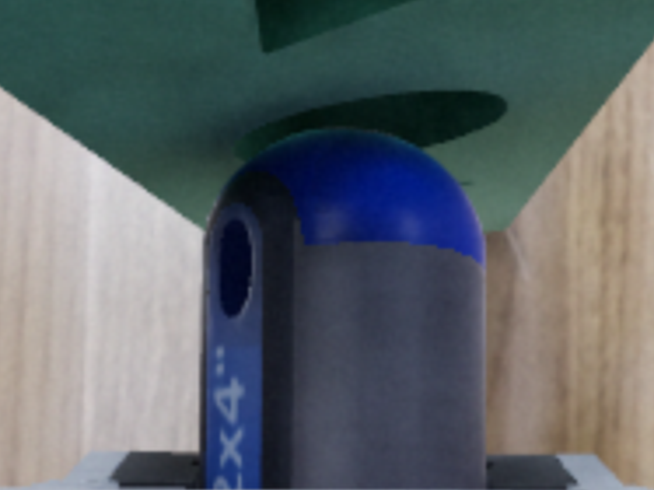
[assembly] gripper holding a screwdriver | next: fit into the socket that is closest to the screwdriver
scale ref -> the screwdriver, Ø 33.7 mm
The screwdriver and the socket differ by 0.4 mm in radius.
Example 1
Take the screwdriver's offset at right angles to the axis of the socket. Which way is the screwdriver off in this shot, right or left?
It's off to the left.
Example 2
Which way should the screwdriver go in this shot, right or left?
It should go right.
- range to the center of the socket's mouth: 14.1 cm
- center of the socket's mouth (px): (369, 132)
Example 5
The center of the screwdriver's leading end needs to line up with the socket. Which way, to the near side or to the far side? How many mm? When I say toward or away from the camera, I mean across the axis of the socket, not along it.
4.2 mm to the far side
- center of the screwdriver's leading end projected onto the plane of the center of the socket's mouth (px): (342, 129)
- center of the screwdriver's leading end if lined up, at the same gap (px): (371, 145)
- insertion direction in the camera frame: [-0.15, -0.99, -0.03]
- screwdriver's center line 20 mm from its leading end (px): (343, 305)
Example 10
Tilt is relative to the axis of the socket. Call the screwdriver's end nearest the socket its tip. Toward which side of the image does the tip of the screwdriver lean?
Right
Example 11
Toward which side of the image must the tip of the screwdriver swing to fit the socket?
Left
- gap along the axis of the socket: 1.6 mm
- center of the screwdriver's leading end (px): (344, 142)
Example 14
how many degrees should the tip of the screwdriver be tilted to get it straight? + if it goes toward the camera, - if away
+8°
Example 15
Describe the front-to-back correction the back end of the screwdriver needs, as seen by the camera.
Leaning away from the camera
